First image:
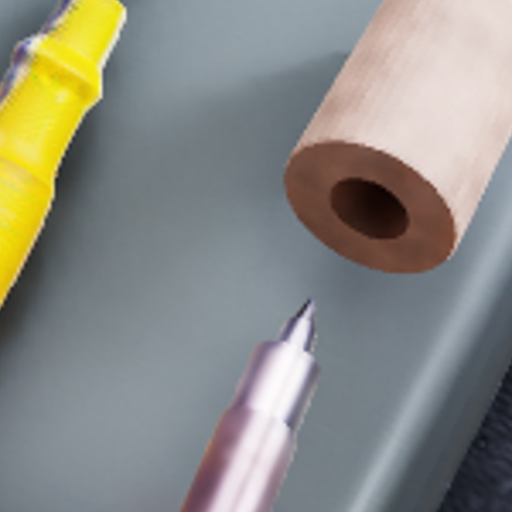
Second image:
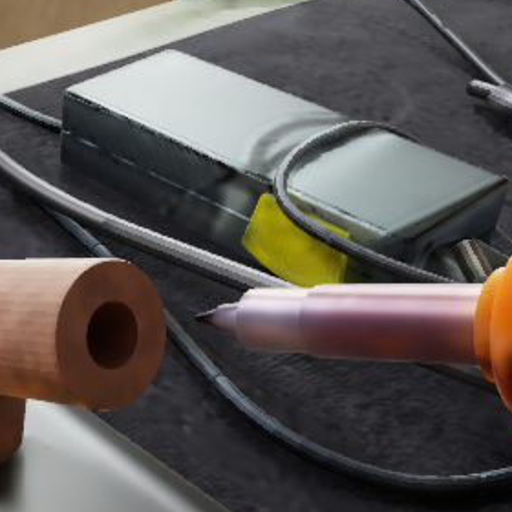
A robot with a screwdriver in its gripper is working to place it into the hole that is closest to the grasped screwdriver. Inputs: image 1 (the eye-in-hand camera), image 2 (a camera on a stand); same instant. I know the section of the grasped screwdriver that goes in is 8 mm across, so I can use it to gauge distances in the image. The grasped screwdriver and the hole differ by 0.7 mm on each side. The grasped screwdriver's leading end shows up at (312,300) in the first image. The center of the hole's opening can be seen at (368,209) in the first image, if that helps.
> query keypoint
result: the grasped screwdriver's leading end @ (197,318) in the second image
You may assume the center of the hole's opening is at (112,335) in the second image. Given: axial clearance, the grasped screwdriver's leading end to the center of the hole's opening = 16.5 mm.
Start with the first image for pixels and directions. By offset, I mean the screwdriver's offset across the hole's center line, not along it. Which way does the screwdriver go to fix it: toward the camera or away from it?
Away from the camera, 3.4 mm.
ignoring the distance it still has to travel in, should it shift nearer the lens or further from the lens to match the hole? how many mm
further from the lens, 3.4 mm
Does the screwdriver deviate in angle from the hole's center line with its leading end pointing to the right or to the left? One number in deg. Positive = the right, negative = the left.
-5
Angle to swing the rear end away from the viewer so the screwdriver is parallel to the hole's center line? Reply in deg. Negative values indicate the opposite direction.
-1
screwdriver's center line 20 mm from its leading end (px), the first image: (245,464)
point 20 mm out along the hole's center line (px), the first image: (295,345)
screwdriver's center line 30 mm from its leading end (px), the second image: (447,324)
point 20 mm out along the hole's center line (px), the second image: (229,344)
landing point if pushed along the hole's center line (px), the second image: (103,313)
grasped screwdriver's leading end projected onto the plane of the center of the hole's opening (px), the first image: (372,189)
